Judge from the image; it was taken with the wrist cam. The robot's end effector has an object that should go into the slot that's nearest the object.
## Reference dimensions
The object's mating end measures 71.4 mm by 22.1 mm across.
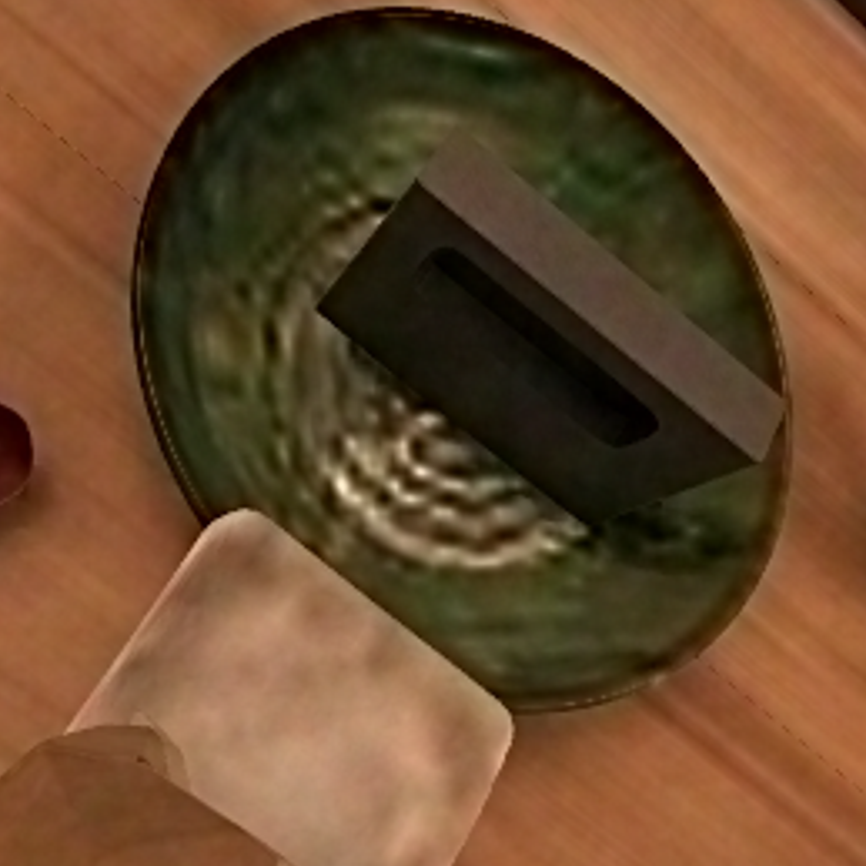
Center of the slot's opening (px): (534, 352)
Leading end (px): (374, 614)
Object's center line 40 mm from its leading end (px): (262, 799)
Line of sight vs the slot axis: 53.9 deg
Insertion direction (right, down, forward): [0.50, -0.76, 0.41]
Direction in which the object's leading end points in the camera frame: [0.50, -0.76, 0.40]
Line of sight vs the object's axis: 71.9 deg
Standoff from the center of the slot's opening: 91.2 mm
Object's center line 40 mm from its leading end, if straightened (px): (263, 799)
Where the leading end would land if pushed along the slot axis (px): (569, 292)
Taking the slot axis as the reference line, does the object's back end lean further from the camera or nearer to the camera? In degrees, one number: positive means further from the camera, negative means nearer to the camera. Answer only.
0.5
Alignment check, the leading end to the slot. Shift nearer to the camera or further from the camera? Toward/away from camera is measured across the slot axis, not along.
Further
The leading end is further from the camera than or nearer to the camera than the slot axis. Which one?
Nearer
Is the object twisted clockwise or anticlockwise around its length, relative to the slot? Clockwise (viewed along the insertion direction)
Clockwise
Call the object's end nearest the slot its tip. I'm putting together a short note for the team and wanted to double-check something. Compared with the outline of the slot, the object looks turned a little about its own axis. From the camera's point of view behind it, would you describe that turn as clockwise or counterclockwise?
Clockwise
